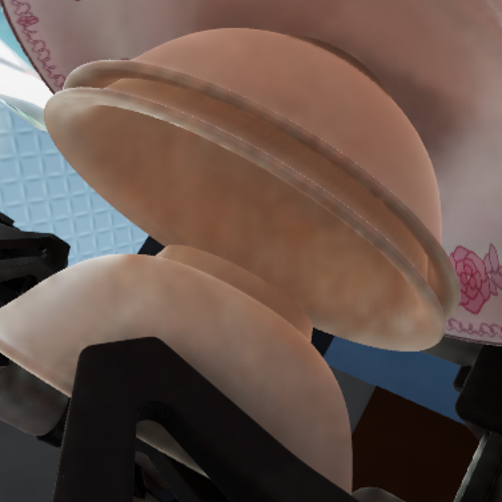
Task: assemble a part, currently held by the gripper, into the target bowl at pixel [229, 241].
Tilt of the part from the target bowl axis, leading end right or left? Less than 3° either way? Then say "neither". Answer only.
neither
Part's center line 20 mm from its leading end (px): (202, 352)
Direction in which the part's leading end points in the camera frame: [0.48, -0.84, 0.26]
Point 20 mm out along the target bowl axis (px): (192, 304)
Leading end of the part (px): (236, 291)
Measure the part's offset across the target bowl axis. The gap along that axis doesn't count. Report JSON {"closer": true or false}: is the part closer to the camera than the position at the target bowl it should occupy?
{"closer": false}
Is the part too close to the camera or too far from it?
Too far
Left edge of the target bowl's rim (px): (60, 143)
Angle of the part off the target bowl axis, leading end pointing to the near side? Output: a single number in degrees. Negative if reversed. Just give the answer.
-4
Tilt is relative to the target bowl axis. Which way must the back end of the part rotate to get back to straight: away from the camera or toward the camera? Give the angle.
Away from the camera, 4°
